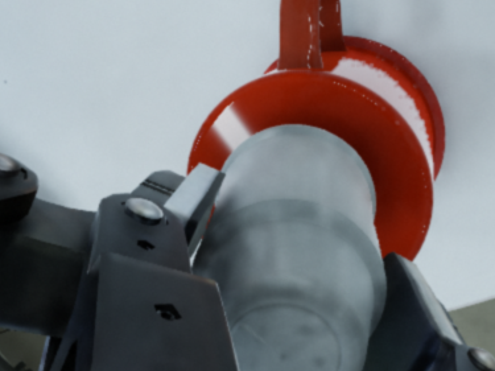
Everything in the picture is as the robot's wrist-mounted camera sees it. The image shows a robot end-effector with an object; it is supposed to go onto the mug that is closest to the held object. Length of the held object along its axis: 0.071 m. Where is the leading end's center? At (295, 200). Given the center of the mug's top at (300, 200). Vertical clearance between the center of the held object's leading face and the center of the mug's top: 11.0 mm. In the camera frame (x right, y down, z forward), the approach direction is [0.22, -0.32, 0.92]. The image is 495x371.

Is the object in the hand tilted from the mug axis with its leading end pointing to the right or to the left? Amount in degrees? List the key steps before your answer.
Leading end at (295, 200)
50 mm back along its center line: (286, 288)
If it were straight, that would be at (236, 289)
The difference has a component of 49.2 px to the right
At about 4.85 px/mm, that's 49.2 / 4.85 = 10.1 mm
Its tail end leans asin(10.1 / 50) = 12° that way, so its leading end points to the left
Answer: 12° left
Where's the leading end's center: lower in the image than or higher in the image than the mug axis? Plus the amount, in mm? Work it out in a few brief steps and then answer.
Leading end at (295, 200), mug at (300, 200)
Gap along the axis ≈ 11.0 mm
Pushed straight on, it lands at (304, 188)
Its miss has a component of 12.9 px toward the top of the picture
Scale that way ≈ 3.04 px/mm
Offset = 12.9 / 3.04 = 4.2 mm
Answer: 4.2 mm higher
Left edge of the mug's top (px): (184, 191)
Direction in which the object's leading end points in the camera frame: [0.02, -0.31, 0.95]
